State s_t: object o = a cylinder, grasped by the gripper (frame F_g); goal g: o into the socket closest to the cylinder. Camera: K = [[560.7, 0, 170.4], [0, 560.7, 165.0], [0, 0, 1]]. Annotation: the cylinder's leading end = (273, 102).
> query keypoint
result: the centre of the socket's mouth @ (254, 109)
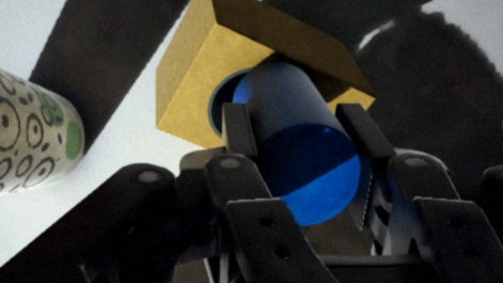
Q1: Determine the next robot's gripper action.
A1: Tilt the cylinder's back end 11.3 degrees further from the camera, pivoting on its leading end. Move the cylinder 7 mm to the left and 3 mm further from the camera. Then guide it straight in.
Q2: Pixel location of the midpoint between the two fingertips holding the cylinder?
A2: (286, 134)
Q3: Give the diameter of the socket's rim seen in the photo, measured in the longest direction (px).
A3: 87
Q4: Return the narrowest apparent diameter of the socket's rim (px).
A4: 73
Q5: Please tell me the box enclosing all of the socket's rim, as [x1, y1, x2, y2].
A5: [211, 70, 296, 145]
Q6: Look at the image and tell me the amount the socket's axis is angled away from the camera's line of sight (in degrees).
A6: 32.3
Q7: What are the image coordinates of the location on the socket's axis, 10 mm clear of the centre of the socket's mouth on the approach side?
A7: (258, 124)
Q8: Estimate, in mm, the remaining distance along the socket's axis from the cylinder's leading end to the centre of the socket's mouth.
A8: 4 mm
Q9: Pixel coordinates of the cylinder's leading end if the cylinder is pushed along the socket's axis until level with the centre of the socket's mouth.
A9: (272, 97)
